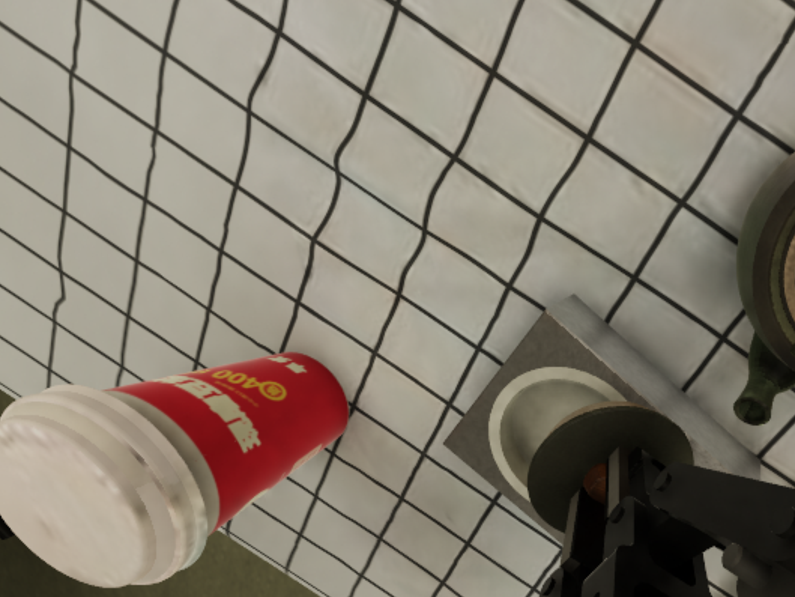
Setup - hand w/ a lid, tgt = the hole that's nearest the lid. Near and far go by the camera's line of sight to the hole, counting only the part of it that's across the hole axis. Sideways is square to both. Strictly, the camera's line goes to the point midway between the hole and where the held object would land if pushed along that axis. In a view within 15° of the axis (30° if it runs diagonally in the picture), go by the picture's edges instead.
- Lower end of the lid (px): (608, 457)
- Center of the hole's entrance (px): (565, 446)
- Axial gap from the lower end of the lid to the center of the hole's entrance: 20.4 mm
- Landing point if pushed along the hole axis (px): (621, 433)
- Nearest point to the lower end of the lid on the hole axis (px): (547, 469)

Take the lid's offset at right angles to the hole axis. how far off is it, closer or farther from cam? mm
closer, 20.4 mm

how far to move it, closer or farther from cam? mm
farther, 20.4 mm

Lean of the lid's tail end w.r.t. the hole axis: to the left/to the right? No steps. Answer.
Right

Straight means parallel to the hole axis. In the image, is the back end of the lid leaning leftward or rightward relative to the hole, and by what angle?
Rightward, 26.5°

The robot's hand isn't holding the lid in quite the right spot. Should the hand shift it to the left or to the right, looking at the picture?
It should shift it to the left.
